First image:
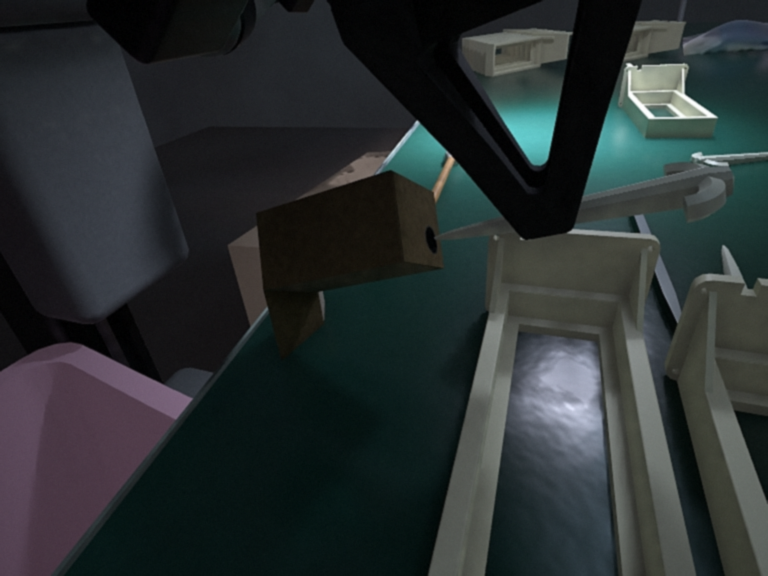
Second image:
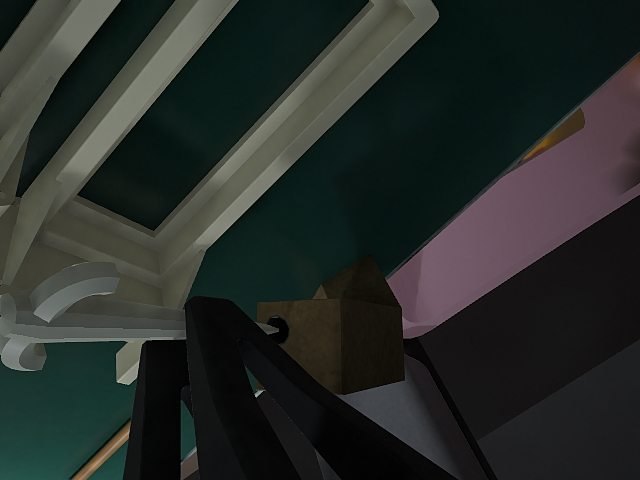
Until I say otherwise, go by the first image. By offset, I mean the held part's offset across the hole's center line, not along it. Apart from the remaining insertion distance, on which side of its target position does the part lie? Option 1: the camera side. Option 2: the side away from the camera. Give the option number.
1
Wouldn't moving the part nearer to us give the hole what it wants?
No
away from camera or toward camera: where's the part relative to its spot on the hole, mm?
toward camera, 2 mm
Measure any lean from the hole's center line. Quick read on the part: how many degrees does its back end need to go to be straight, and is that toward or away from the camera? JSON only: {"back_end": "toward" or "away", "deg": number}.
{"back_end": "toward", "deg": 2}
